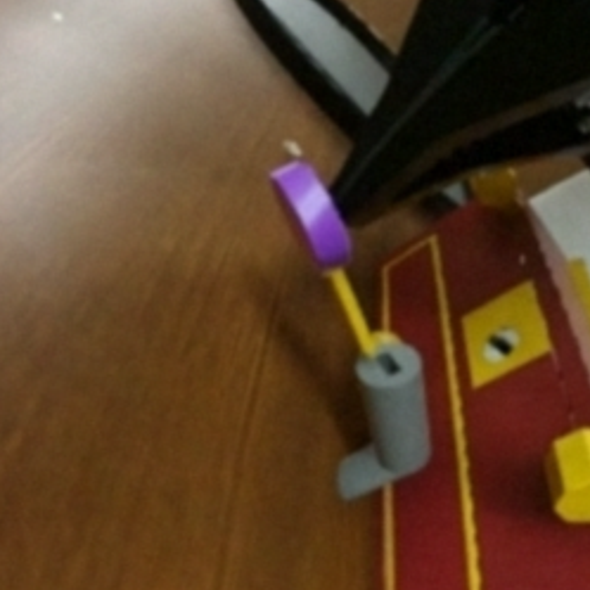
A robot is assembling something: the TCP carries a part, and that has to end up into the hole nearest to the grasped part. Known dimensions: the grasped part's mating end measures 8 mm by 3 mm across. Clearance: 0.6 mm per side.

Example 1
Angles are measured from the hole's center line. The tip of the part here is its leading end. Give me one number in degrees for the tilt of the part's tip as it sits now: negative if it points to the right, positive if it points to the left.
-10°

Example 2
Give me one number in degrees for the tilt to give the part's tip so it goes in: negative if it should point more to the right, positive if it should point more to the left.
+10°

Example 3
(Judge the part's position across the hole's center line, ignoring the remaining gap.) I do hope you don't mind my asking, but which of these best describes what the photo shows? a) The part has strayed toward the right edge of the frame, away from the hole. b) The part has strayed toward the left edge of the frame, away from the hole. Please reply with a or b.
b

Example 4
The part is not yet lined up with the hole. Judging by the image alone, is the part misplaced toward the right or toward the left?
Toward the left

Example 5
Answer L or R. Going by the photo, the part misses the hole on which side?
L

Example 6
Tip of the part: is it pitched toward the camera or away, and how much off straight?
Toward, 10°

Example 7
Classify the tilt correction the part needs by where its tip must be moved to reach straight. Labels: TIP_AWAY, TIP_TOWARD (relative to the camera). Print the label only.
TIP_AWAY

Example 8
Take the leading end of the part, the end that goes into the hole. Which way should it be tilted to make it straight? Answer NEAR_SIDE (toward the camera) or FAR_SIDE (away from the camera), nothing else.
FAR_SIDE

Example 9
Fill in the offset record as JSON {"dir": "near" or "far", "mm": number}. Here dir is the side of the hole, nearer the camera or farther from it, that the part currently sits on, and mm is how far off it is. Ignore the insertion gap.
{"dir": "far", "mm": 3.2}
